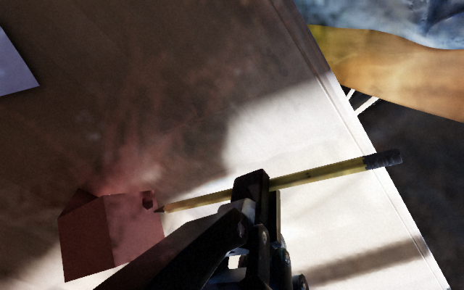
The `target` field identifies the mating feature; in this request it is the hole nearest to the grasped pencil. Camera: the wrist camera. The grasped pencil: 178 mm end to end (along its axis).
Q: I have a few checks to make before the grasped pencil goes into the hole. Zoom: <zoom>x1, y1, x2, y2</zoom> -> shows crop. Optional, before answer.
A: <zoom>110, 170, 210, 270</zoom>
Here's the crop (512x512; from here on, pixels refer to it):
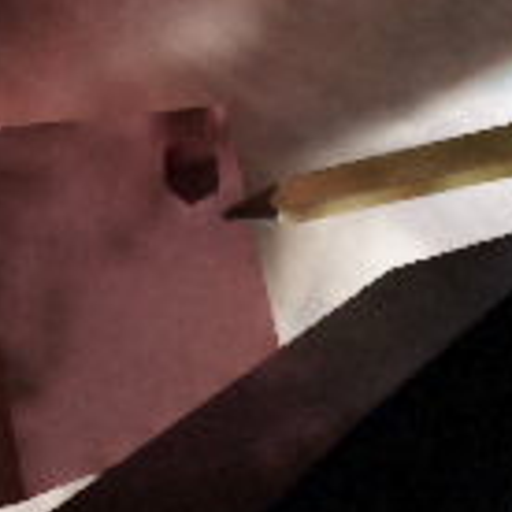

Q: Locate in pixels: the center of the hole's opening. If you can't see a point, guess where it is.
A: (191, 170)

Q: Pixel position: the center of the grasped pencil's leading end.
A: (226, 215)

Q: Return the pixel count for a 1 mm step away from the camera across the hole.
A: 4.8

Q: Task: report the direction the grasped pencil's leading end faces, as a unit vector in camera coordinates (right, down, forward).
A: [-0.81, 0.29, 0.51]

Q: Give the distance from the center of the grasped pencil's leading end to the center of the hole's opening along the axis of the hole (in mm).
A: 2 mm

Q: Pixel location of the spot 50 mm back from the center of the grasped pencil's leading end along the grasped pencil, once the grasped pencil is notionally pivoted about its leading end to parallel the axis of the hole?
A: (458, 120)

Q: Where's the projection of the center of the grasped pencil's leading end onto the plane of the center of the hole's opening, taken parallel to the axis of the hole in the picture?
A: (219, 218)

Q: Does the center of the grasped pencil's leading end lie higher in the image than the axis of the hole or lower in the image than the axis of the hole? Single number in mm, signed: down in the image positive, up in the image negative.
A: 9

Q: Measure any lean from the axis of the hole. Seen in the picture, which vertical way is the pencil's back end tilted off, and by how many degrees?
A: Down, 6°

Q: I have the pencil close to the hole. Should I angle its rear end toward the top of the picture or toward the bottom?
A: Top

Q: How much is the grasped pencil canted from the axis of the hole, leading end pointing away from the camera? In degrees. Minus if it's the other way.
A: 7

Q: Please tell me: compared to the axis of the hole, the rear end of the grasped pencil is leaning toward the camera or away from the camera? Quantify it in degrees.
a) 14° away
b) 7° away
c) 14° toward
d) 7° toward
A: d

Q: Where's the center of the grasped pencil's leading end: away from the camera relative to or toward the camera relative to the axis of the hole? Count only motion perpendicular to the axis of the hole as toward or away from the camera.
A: away

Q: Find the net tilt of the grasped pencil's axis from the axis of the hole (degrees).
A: 9°
